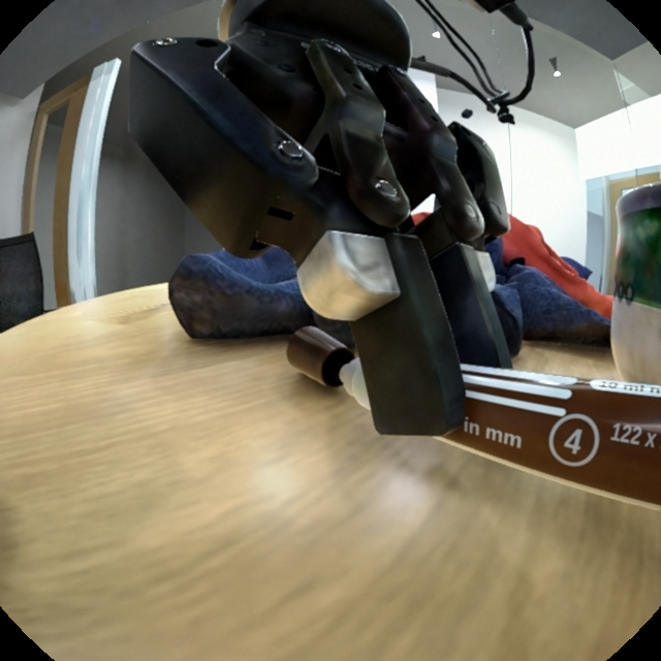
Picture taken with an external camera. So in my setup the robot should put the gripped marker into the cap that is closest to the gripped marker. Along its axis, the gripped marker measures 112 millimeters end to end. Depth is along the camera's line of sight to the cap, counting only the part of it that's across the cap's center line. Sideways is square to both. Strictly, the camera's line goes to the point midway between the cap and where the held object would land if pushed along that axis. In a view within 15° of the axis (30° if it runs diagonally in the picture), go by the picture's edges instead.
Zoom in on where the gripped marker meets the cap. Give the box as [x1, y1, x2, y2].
[280, 310, 390, 420]
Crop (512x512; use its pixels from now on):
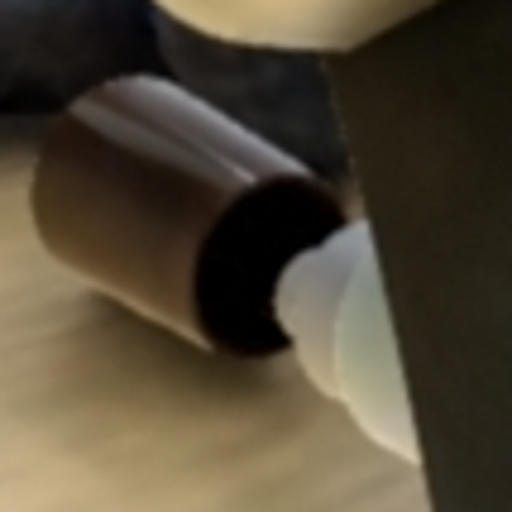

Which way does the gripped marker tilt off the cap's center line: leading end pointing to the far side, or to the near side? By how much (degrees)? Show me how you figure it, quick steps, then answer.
If it were straight, the gripped marker would be seen about 42° from end-on
It's seen about 32° from end-on
Its back end leans 42 - 32 = 10° to the near side, so its leading end points to the far side
Final answer: 10 degrees to the far side

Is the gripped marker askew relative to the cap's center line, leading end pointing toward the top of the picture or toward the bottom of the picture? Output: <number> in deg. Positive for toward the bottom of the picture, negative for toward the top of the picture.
+8

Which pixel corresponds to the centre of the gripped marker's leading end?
x=264, y=288

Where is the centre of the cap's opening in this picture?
x=274, y=268

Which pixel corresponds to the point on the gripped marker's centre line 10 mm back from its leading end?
x=339, y=310

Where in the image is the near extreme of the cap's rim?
x=212, y=231

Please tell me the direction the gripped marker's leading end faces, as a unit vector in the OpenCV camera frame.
[-0.49, -0.03, 0.87]

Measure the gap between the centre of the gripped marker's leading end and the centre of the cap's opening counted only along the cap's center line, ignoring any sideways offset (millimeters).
1.8

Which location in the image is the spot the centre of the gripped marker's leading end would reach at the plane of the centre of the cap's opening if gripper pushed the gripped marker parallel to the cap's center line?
x=251, y=280

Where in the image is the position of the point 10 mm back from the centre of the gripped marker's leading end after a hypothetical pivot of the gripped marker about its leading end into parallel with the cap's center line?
x=348, y=338
